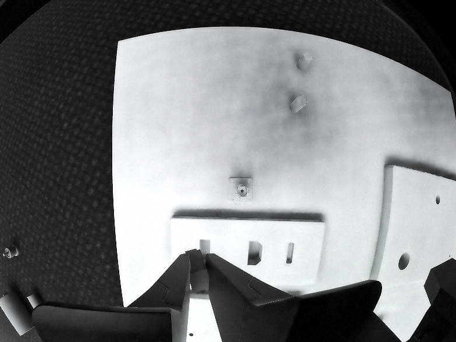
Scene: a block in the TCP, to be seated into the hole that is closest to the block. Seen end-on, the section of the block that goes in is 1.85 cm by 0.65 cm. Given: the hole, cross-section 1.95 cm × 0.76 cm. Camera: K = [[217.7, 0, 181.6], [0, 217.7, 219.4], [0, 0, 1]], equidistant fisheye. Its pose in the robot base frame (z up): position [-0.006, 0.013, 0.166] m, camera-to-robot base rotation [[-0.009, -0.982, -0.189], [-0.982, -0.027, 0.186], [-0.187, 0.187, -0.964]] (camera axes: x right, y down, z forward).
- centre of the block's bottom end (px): (194, 265)
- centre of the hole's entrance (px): (204, 252)
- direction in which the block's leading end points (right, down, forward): [-0.04, -0.09, 1.00]
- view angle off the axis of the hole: 20 degrees
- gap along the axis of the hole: 36.2 mm
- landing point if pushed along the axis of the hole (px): (201, 245)

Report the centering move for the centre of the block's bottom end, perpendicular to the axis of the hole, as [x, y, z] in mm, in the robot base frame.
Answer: [-4.7, -2.7, 0.0]

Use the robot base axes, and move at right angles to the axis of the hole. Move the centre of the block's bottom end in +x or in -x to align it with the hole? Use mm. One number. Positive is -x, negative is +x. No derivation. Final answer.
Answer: +4.7

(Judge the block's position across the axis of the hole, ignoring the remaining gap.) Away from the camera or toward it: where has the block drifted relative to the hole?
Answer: Toward it

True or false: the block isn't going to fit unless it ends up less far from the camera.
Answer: False

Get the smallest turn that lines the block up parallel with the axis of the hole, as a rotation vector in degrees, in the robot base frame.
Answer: [-13, -6, 0]

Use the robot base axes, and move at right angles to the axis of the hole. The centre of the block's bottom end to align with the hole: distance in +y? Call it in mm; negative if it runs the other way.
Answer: -2.7

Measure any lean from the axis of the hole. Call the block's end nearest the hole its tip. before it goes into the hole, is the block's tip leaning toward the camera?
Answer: no

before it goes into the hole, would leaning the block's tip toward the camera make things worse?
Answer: no

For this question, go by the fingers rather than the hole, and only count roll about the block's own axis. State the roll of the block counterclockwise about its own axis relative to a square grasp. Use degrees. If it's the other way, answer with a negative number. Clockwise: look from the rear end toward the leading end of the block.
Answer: +14

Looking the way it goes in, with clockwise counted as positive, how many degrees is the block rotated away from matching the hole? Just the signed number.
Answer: -15

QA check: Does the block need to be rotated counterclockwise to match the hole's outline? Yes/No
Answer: No

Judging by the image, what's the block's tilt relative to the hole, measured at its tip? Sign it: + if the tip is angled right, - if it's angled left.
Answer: -11°

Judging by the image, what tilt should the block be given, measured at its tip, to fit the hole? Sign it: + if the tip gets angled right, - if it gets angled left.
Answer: 11°

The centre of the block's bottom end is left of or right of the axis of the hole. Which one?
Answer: left

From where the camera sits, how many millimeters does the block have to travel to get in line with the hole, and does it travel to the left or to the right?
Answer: 3.9 mm, to the right
